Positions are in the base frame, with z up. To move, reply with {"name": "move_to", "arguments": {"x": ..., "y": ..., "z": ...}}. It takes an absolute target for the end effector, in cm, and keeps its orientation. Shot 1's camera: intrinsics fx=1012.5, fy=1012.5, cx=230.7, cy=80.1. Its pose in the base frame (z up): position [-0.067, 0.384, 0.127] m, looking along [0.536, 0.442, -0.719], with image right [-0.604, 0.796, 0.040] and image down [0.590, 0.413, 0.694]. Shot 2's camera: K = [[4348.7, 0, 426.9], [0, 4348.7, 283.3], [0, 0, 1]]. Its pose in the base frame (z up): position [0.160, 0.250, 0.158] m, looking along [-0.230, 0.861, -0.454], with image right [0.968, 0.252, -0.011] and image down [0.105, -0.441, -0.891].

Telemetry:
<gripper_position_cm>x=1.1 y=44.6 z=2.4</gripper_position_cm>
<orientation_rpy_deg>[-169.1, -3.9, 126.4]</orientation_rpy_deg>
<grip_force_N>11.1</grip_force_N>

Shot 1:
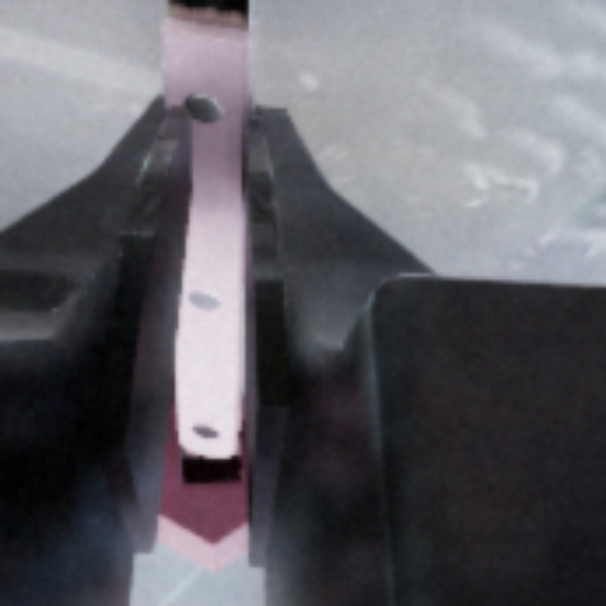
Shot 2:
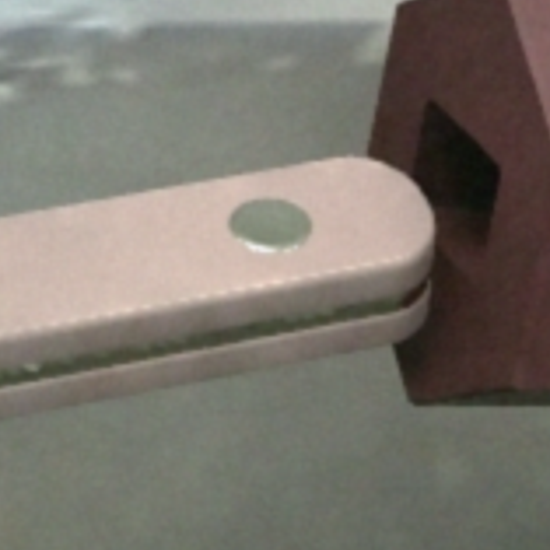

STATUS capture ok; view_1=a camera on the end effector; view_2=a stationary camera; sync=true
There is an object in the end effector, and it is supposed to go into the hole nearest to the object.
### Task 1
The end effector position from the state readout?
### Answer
x=1.1 y=44.6 z=2.4
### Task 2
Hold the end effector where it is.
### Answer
{"name": "move_to", "arguments": {"x": 1.1, "y": 44.6, "z": 2.4}}
